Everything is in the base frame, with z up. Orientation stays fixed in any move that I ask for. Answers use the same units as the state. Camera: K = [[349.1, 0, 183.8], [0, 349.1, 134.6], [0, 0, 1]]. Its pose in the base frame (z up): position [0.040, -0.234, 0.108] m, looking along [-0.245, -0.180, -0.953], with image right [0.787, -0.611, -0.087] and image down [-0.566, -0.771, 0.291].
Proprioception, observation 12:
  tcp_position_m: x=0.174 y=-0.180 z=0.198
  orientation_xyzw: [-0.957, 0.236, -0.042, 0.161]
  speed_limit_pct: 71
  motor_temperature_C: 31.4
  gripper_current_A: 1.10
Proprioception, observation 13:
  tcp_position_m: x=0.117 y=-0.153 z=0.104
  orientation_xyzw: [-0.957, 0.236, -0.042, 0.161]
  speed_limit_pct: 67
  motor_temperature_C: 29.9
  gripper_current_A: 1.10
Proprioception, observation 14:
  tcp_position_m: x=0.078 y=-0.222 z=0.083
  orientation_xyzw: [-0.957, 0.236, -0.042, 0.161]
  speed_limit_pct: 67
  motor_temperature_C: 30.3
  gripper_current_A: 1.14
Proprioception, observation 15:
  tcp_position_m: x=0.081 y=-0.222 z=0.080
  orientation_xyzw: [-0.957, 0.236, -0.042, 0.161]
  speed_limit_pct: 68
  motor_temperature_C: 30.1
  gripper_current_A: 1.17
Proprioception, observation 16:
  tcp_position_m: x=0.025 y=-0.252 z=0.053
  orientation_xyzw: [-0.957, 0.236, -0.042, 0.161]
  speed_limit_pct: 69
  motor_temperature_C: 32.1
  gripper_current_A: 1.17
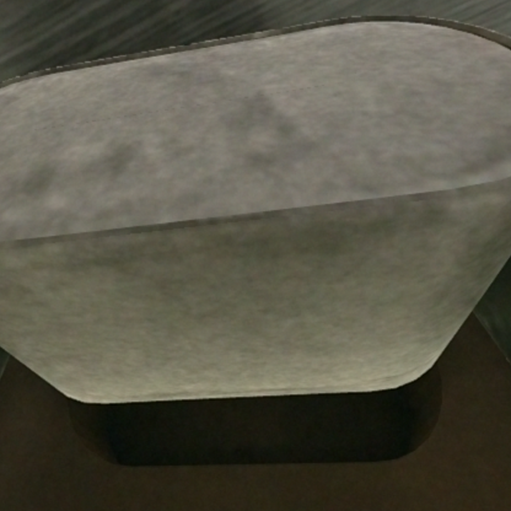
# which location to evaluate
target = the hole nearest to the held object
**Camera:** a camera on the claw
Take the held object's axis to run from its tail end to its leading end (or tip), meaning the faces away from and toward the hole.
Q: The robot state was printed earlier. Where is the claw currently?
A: x=0.025 y=-0.252 z=0.053
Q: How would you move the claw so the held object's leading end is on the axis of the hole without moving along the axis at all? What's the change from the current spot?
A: x=0.000 y=-0.001 z=0.003
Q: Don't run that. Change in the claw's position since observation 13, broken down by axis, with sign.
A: x=-0.092 y=-0.099 z=-0.051
